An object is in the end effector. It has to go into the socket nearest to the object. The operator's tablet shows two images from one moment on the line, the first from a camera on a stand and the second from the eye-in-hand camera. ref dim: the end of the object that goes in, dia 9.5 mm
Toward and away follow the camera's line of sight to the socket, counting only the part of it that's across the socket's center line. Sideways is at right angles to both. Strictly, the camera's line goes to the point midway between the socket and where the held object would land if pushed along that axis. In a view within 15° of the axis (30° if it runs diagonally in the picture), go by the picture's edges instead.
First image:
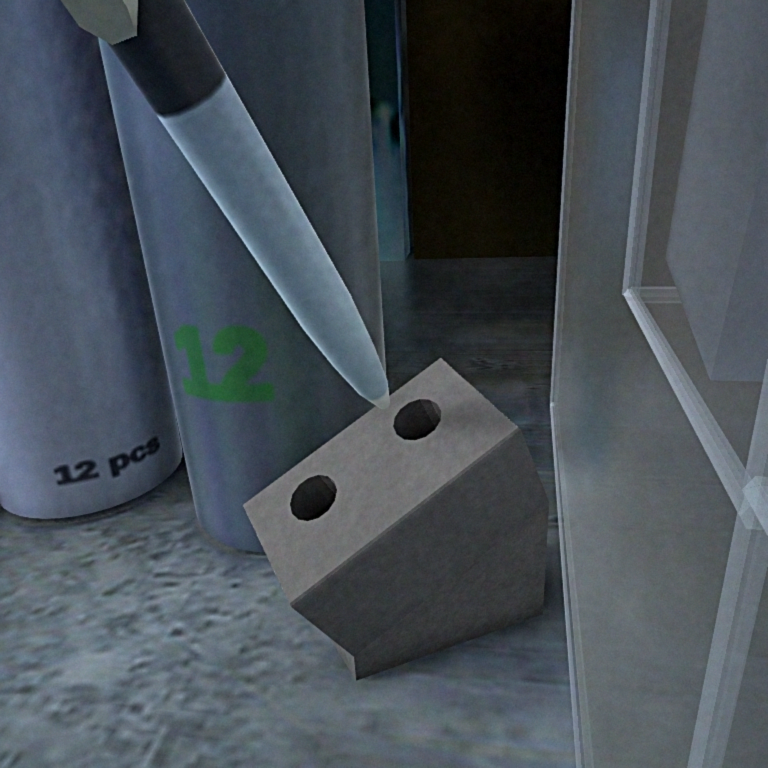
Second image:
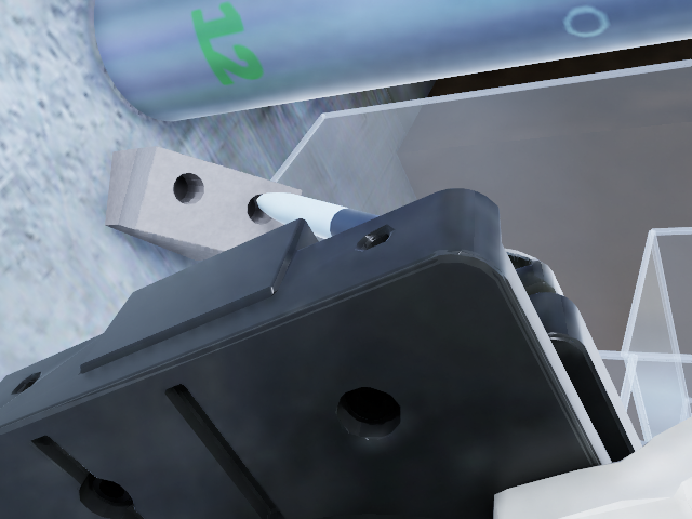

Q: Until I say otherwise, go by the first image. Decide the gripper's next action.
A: Tilt the object's back end 4 degrees away from the camera, pivoting on its leading end. Move the object 4.5 mm right and 1.9 mm towards the camera. Then guide it straight in.
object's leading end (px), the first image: (384, 404)
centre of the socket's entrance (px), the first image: (417, 419)
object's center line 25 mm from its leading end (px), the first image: (338, 329)
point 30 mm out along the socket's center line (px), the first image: (363, 326)
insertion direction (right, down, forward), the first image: [0.37, 0.62, 0.69]
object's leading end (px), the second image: (260, 200)
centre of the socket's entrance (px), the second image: (261, 209)
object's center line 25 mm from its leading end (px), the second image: (285, 207)
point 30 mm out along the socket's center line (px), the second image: (293, 213)
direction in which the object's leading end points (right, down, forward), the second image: [-0.43, -0.17, 0.89]
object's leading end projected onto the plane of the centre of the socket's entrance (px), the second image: (252, 199)
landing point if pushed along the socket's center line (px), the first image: (396, 424)
